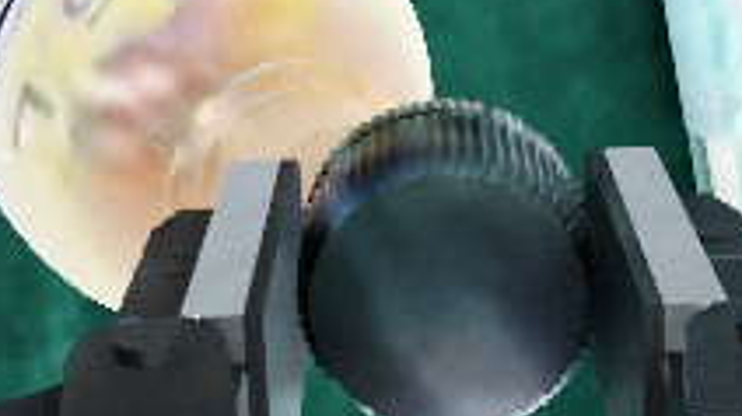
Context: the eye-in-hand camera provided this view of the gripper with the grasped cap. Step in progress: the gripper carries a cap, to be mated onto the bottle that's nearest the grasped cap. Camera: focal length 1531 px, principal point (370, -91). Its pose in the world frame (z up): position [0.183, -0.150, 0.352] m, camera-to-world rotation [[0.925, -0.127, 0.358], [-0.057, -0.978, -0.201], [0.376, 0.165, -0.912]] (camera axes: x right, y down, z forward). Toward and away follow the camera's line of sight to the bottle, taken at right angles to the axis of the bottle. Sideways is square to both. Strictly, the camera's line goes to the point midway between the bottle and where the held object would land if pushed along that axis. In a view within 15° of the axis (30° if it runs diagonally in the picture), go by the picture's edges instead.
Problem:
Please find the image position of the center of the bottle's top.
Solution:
(346, 233)
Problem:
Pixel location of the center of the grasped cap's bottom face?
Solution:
(443, 232)
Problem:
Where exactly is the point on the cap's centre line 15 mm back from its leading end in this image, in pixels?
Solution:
(447, 296)
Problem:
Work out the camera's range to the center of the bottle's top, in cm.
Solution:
17.1 cm
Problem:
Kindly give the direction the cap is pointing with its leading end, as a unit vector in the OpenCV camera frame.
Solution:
[0.02, -0.20, 0.98]
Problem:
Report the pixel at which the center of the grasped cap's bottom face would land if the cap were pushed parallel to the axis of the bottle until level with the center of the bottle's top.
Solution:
(410, 204)
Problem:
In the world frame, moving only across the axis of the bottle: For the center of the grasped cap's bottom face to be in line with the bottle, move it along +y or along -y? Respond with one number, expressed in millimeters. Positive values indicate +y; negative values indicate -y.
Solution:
-1.8
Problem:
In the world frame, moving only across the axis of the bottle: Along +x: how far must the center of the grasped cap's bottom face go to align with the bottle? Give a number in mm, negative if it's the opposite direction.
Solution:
-7.8
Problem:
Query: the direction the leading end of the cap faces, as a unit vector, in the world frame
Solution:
[0.40, 0.00, -0.92]
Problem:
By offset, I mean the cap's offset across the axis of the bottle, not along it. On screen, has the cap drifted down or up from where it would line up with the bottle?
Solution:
Up
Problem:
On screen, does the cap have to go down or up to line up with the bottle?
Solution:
Down
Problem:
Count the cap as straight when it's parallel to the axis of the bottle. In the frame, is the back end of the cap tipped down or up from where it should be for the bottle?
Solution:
down
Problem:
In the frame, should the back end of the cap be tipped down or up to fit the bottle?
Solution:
up
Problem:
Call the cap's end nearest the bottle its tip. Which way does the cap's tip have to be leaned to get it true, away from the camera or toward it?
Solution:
Toward
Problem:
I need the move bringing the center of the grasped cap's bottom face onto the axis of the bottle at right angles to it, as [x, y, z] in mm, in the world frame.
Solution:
[-7.8, -1.8, 0.0]
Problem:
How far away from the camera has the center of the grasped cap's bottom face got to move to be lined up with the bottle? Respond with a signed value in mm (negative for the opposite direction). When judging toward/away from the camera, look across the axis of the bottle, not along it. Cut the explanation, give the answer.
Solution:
-3.6
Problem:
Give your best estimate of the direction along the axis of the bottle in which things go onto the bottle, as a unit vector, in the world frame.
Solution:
[0.00, 0.00, -1.00]
